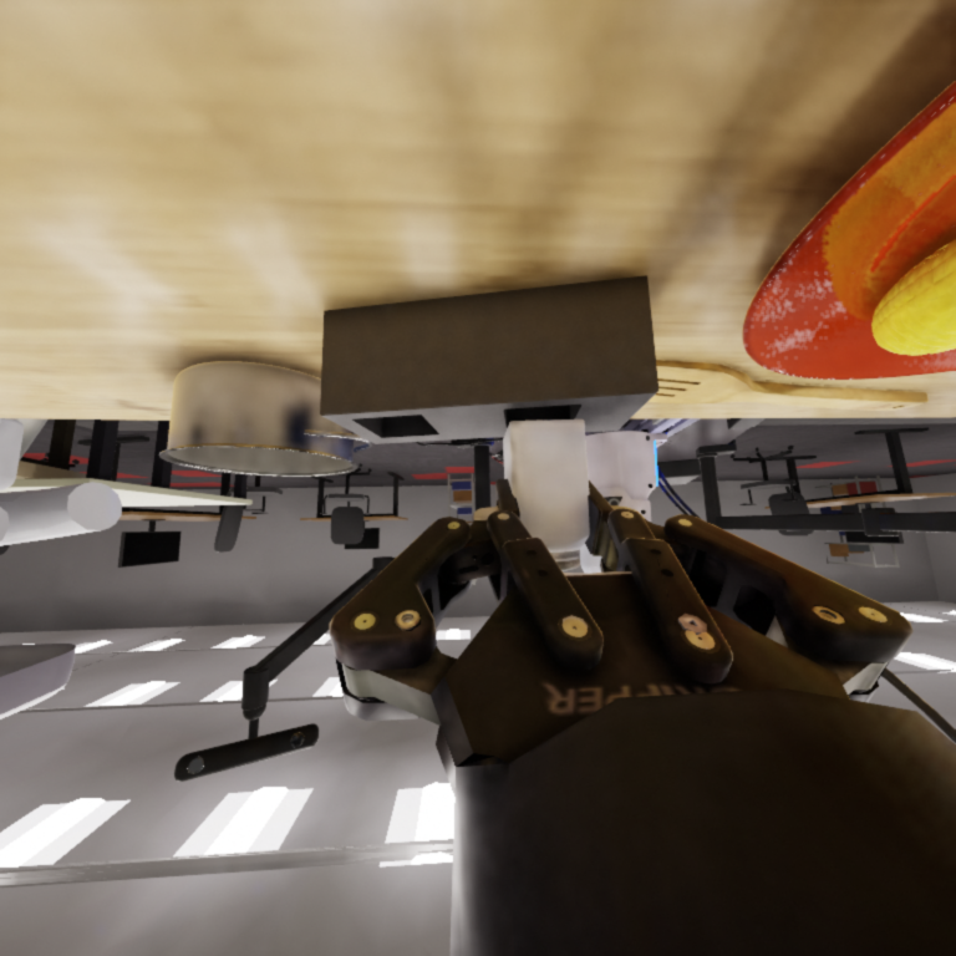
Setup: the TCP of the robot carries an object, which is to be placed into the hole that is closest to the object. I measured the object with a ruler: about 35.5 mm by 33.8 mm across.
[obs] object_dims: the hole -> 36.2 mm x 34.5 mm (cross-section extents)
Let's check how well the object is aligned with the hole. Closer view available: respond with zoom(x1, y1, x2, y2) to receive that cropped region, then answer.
zoom(420, 390, 650, 620)
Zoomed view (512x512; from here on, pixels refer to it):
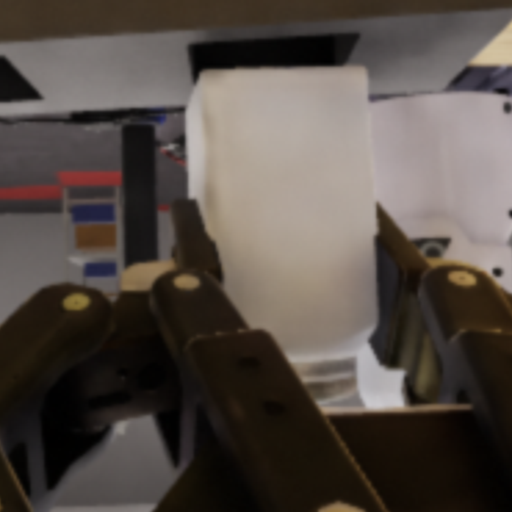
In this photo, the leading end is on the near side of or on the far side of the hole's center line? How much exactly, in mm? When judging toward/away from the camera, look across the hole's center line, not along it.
Far side, 2 mm
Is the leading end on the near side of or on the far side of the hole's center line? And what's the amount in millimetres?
Far side, 2 mm
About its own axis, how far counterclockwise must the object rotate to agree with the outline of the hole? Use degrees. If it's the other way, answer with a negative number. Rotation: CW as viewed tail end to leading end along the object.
8
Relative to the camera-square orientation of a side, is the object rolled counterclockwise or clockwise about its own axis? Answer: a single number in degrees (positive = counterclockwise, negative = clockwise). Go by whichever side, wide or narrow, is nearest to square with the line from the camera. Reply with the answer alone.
-12
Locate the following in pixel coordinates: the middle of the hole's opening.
(268, 65)
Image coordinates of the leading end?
(266, 89)
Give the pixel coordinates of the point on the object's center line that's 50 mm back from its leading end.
(279, 314)
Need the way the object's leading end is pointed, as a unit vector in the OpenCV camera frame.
[-0.03, -0.99, 0.12]
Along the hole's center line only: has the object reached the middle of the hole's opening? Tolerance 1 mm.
No
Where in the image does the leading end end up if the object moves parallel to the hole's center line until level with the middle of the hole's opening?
(265, 67)
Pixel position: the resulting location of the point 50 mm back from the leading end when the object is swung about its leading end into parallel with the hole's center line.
(278, 314)
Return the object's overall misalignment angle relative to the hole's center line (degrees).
1 deg
